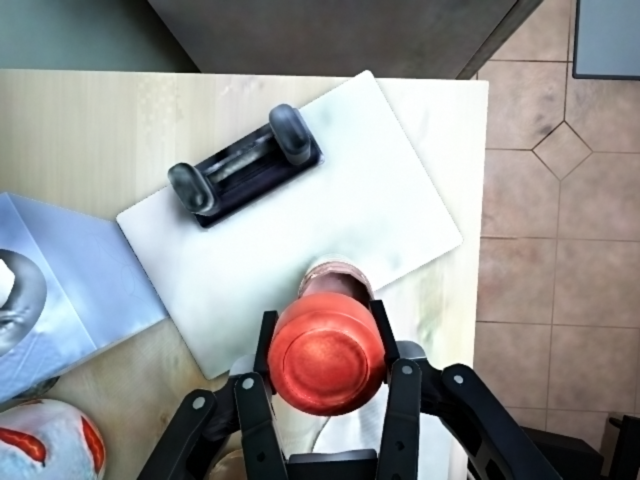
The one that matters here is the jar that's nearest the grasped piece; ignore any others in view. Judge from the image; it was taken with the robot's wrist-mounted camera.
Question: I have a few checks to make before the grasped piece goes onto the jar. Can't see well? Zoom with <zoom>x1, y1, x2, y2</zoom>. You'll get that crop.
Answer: <zoom>200, 220, 430, 450</zoom>
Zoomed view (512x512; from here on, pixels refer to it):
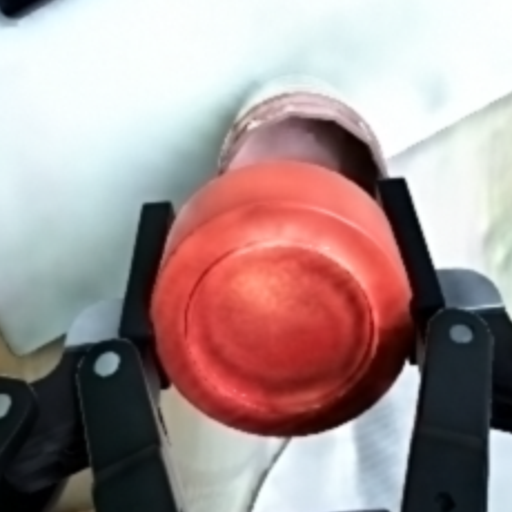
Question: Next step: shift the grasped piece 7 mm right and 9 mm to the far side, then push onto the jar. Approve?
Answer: Not yet. That move goes the wrong way. Swing the grasped piece's tail end 10° to the near side, pivoting on its leading end. Move the grasped piece 7 mm right and 9 mm to the near side. Then guide it straight on.
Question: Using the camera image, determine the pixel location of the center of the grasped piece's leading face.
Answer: (281,272)
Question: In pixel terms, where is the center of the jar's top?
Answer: (304,197)
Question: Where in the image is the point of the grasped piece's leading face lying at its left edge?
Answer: (163,277)
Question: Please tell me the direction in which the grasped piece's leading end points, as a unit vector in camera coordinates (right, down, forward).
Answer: [0.02, -0.19, 0.98]
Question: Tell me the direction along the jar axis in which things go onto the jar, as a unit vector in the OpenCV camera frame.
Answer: [0.02, -0.03, 1.00]
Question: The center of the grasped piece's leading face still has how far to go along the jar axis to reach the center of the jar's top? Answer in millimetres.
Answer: 29 mm
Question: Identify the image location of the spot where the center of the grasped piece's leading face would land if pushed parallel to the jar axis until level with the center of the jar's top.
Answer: (281,231)
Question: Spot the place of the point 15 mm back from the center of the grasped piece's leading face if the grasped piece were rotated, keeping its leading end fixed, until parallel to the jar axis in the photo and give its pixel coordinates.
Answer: (281,300)
